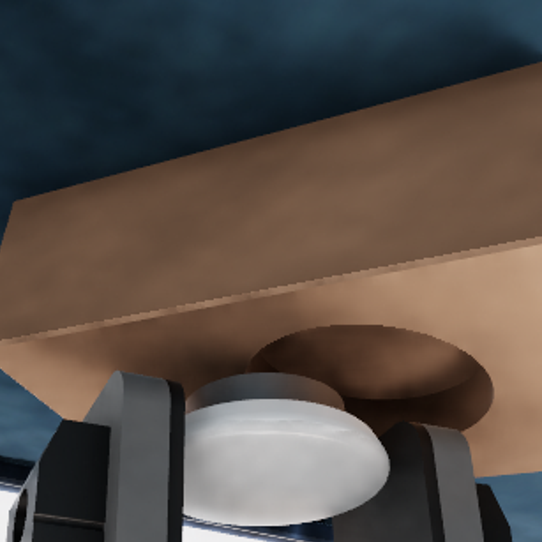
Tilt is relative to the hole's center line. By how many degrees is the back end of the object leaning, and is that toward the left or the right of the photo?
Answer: 7.6°, toward the right.
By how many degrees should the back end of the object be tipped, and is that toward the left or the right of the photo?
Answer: 7.6°, toward the left.
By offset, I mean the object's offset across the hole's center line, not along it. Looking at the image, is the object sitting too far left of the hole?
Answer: Yes
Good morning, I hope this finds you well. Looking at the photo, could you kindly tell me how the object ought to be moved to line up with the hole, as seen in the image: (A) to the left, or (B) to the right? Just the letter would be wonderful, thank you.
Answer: B
